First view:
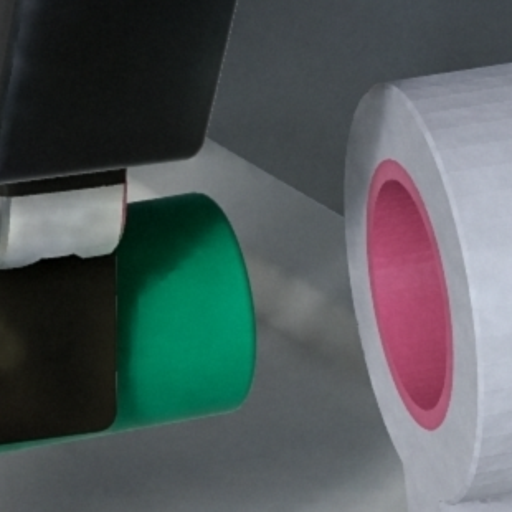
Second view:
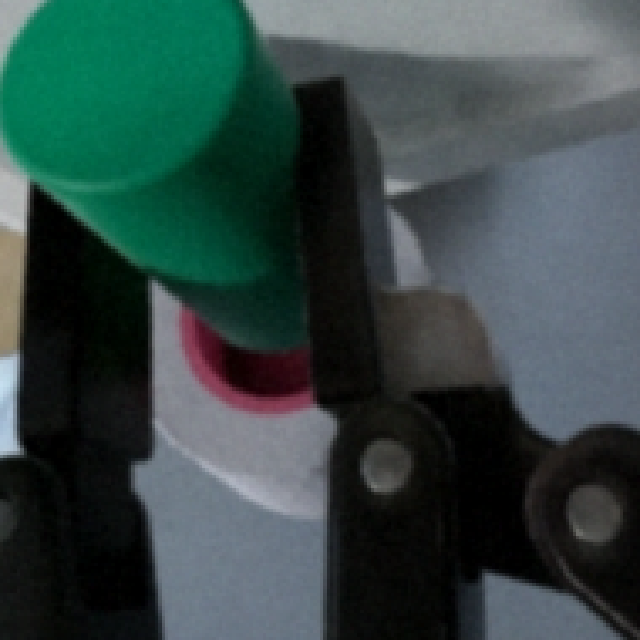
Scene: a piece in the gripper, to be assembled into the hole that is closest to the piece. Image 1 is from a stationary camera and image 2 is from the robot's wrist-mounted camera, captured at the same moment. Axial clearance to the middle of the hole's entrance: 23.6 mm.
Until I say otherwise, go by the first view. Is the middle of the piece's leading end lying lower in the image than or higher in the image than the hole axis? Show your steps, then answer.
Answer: Leading end at (221, 300), hole at (408, 295)
Gap along the axis ≈ 23.6 mm
Pushed straight in, it lands at (394, 272)
Its miss has a component of 24.9 px toward the top of the picture
Scale that way ≈ 7.68 px/mm
Offset = 24.9 / 7.68 = 3.2 mm
Final answer: Higher
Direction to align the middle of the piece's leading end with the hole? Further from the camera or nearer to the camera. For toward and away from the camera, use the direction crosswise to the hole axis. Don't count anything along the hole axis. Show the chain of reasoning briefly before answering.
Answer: The first view: leading end at (221, 300), hole at (408, 295)
The second view: leading end at (280, 260), hole at (277, 308)
Let g be the gap along the axis, d the offset away from the first view's camera, and s the offset downward in the first view
s ≈ -3.2 mm
In the first view it looks 24.0 mm out along the axis: 0.96 g + 0.28 d = 24.0
In the second view it looks 4.5 mm across the axis (right is positive): 1.0 d + 0.09 s = 4.5
Solving: g = 23.6 mm, d = 4.8 mm
Final answer: Nearer
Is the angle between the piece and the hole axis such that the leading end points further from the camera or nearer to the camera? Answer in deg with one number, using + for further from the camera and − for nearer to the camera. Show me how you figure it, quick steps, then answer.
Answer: If it were straight, the piece would be seen about 76° from end-on
It's seen about 72° from end-on
Its back end leans 76 - 72 = 4° nearer to the camera, so its leading end points further from the camera
Final answer: 4
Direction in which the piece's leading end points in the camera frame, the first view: [0.91, -0.16, 0.38]
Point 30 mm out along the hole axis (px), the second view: (234, 243)
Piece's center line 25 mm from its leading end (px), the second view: (229, 198)
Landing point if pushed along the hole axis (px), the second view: (309, 309)
